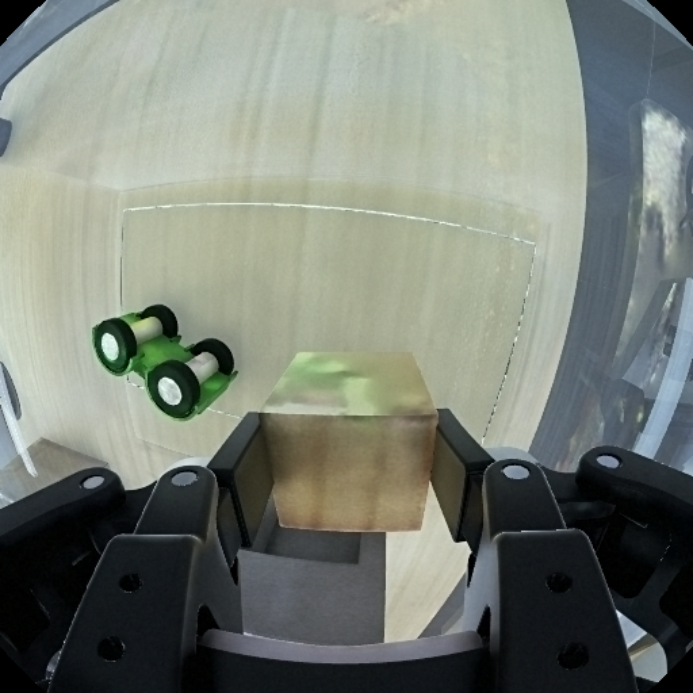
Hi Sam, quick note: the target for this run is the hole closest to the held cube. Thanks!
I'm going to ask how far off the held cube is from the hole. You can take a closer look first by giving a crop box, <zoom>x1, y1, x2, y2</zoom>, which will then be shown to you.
<zoom>190, 270, 580, 660</zoom>
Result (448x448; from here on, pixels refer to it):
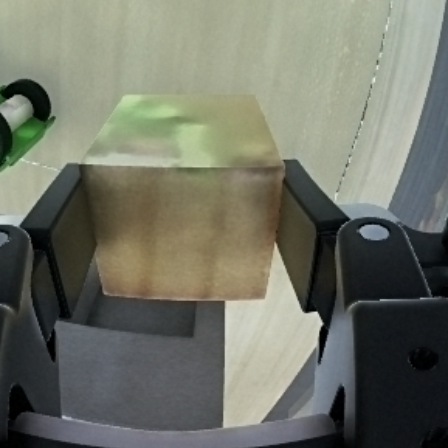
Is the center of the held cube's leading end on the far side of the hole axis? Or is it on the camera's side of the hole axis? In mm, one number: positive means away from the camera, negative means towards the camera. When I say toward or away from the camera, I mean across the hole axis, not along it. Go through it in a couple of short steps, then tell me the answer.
Leading end at (187, 244), hole at (136, 279)
Gap along the axis ≈ 23.6 mm
Pushed straight in, it lands at (188, 289)
Its miss has a component of 12.8 px towards the camera
Scale that way ≈ 1.81 px/mm
Offset = 12.8 / 1.81 = 7.1 mm
So: -7.1
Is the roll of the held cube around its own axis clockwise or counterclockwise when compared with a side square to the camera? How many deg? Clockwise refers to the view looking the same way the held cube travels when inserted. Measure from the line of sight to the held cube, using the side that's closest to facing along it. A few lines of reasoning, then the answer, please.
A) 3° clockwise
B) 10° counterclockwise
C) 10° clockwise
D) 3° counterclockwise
Across its leading end, its midline runs from (120, 241) to (256, 244)
Square to the camera, that would run from (119, 244) to (256, 241)
So it's rolled about 3° clockwise
So: A
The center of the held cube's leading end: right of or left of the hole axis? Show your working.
Leading end at (187, 244), hole at (136, 279)
Gap along the axis ≈ 23.6 mm
Pushed straight in, it lands at (188, 289)
Its miss has a component of 51.2 px right
Scale that way ≈ 2.58 px/mm
Offset = 51.2 / 2.58 = 19.8 mm
So: Right
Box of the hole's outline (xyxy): [56, 234, 201, 337]
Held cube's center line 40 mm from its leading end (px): (186, 141)
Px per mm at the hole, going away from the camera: 1.8
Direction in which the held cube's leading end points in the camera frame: [0.02, 0.96, 0.29]
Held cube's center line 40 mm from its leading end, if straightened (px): (186, 141)
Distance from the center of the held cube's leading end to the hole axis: 21.0 mm
